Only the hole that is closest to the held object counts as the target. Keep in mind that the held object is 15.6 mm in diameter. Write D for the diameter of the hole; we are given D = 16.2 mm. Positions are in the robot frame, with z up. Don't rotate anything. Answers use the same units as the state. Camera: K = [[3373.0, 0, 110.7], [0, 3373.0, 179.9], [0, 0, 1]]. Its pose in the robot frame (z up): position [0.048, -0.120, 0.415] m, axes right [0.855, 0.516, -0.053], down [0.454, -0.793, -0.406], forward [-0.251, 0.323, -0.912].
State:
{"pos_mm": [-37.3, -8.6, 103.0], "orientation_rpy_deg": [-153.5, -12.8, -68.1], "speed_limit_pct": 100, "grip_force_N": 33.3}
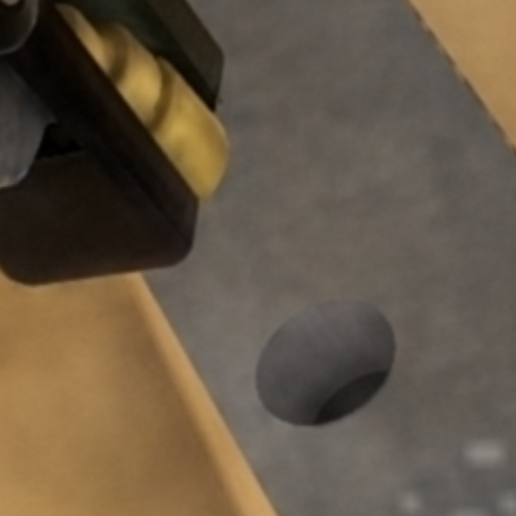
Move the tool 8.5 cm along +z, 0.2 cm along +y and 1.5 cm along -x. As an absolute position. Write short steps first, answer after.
Now at [-37.3, -8.6, 103.0]
Move by [-15.0, 2.0, 85.0]
x: -37.3 - 15.0 = -52.3
y: -8.6 + 2.0 = -6.6
z: 103.0 + 85.0 = 188.0
=> [-52.3, -6.6, 188.0]
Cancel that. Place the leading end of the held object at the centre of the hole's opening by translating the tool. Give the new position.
[-18.2, -8.8, 75.0]
